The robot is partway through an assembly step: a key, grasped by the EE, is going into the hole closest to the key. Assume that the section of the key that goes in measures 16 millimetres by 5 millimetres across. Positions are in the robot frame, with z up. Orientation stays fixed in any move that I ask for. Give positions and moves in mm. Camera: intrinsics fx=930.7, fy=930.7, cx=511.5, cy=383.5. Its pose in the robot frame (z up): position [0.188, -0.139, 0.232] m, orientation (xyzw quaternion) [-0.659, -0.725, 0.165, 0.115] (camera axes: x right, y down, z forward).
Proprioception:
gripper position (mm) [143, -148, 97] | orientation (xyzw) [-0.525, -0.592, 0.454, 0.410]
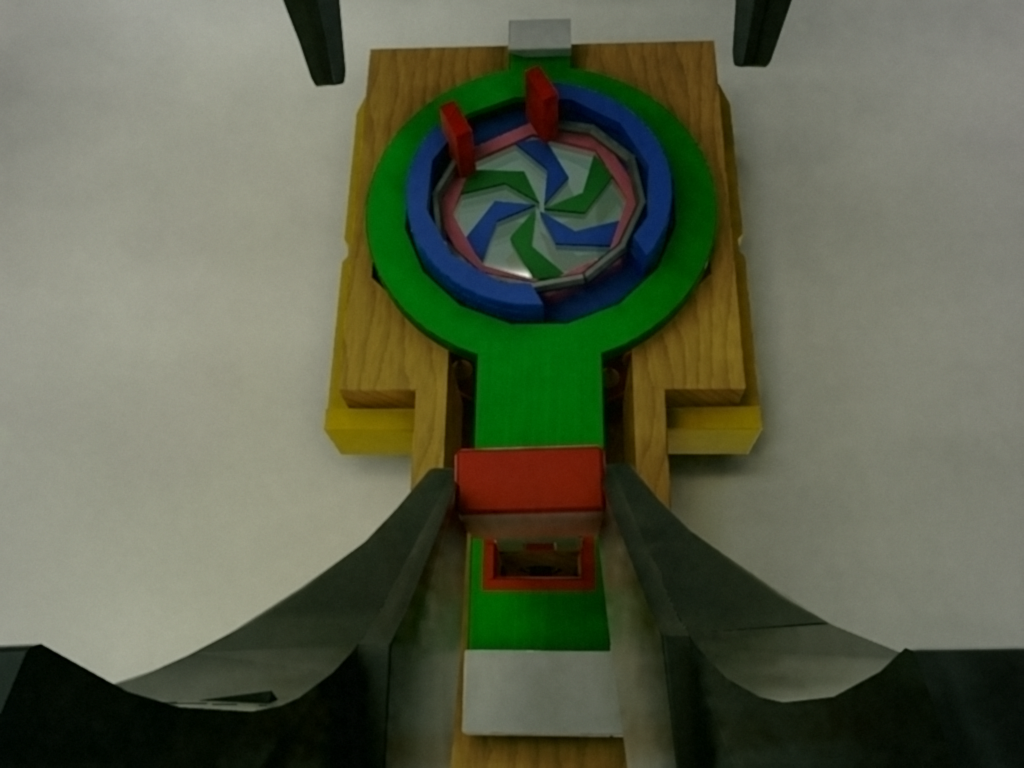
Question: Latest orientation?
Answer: [-0.525, -0.592, 0.454, 0.410]
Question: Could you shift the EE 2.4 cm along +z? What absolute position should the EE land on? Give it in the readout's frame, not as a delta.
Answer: [143, -148, 121]
